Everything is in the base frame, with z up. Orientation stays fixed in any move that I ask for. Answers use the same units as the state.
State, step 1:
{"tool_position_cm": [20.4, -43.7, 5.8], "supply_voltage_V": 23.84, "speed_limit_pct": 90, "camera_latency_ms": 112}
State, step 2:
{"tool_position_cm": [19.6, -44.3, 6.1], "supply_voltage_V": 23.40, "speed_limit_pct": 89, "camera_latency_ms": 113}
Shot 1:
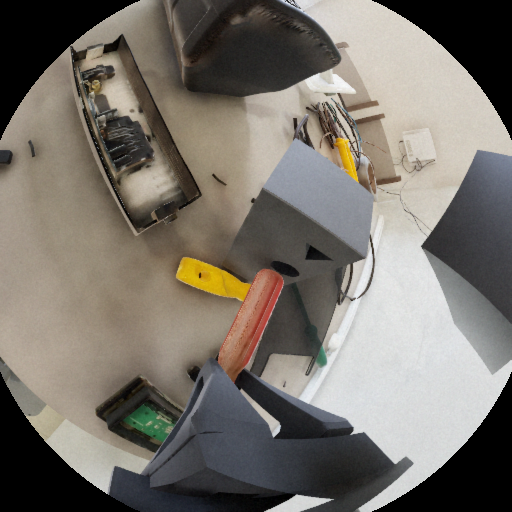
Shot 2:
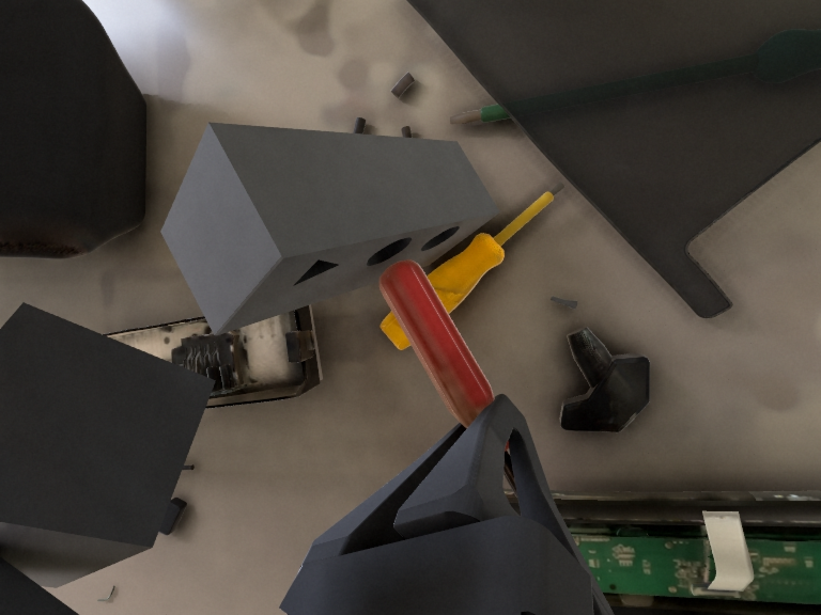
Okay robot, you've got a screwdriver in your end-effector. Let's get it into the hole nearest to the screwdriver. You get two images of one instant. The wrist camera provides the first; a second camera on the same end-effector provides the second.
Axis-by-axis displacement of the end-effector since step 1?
[-0.8, -0.6, 0.3]

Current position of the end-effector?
[19.6, -44.3, 6.1]

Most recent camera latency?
113 ms
